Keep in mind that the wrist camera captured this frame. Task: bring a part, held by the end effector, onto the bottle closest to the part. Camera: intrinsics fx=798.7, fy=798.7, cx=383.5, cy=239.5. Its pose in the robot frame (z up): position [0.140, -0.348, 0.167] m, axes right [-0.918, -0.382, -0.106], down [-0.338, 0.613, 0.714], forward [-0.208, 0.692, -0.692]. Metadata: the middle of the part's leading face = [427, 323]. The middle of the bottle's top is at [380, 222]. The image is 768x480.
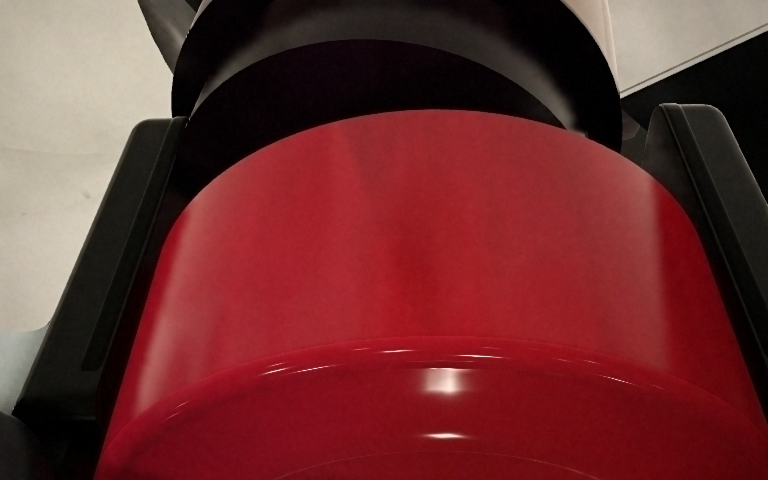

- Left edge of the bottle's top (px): [172, 197]
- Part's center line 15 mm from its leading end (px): [431, 471]
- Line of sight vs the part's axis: 52 degrees
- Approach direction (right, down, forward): [0.11, -0.71, 0.69]
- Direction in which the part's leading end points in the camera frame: [0.02, -0.72, 0.70]
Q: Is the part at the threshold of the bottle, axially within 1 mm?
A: No
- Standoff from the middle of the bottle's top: 10.5 mm
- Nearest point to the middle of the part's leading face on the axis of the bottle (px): [368, 302]
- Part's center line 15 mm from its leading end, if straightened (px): [414, 471]
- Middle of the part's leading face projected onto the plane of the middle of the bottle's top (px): [434, 242]
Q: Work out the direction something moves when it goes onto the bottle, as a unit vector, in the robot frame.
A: [0.00, 0.00, -1.00]
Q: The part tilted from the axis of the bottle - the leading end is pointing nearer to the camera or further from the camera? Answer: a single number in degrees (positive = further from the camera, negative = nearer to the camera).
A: 0
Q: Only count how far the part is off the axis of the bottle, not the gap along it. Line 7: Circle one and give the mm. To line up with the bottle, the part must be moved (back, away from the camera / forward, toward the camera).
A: Forward, toward the camera, 2.0 mm
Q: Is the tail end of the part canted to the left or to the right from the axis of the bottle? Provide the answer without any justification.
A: Right
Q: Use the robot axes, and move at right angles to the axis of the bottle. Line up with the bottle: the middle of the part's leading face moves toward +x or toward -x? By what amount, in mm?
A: +x, 6.0 mm
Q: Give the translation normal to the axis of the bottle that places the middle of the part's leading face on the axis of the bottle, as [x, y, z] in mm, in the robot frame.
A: [6.0, 0.0, 0.0]
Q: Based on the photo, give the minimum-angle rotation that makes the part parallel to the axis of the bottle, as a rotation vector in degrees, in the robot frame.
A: [-2, 5, 0]
